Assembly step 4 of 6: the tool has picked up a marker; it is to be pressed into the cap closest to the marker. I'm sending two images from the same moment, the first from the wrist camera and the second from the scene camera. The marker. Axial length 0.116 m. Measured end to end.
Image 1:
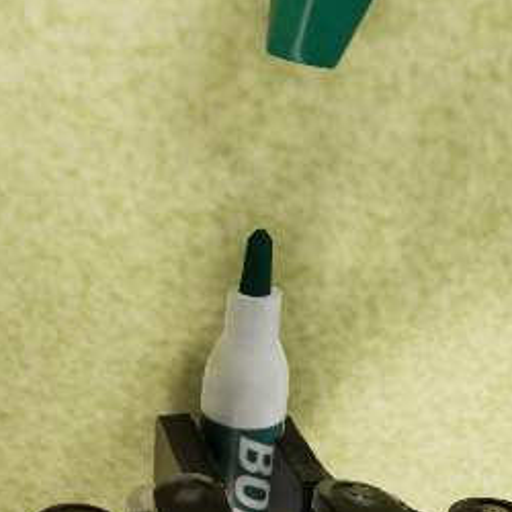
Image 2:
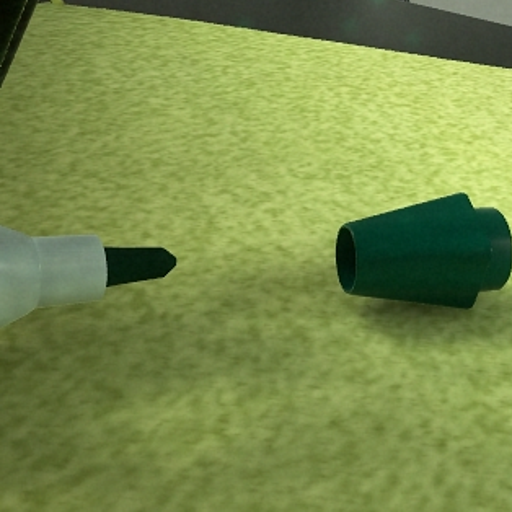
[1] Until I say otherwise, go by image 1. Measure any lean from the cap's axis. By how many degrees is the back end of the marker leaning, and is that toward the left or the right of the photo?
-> 11°, toward the right.

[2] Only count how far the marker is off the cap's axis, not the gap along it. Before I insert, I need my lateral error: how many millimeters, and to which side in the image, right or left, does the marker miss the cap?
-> 2.2 mm, right

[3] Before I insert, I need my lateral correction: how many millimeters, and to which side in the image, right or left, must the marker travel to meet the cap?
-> 2.2 mm, left

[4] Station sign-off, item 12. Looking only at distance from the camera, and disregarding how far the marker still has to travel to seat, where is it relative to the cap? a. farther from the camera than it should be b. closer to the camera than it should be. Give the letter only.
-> b
